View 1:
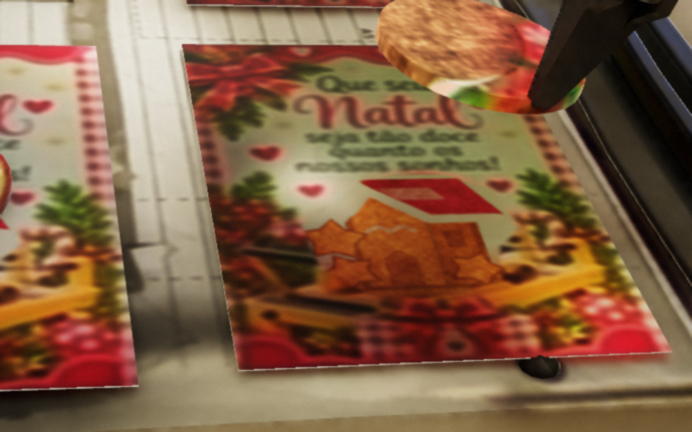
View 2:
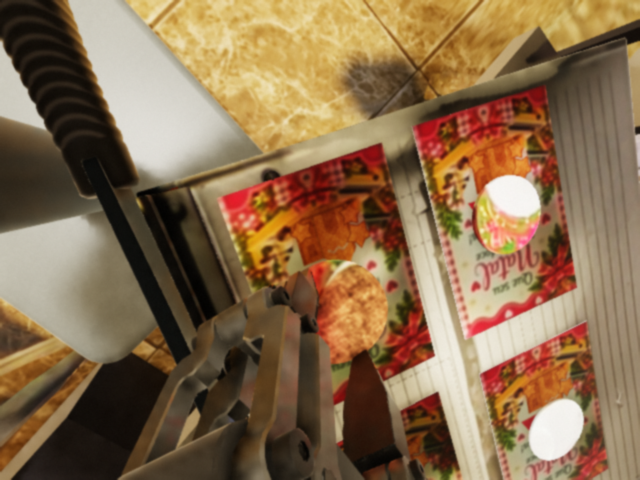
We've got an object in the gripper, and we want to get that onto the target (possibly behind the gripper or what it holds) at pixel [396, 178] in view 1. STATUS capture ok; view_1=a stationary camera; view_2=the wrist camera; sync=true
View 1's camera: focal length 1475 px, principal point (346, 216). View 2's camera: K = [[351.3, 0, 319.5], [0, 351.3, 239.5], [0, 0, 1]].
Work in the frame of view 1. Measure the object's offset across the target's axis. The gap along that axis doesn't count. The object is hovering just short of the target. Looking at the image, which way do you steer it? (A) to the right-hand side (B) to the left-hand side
B

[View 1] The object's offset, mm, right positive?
15 mm

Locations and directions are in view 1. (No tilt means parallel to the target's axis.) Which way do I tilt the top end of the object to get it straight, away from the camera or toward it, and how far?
Toward the camera, 3 degrees

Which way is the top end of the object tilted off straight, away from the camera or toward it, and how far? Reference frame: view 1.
Away from the camera, 3 degrees

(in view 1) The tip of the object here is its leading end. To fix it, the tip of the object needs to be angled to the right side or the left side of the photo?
It needs to be angled to the right side.
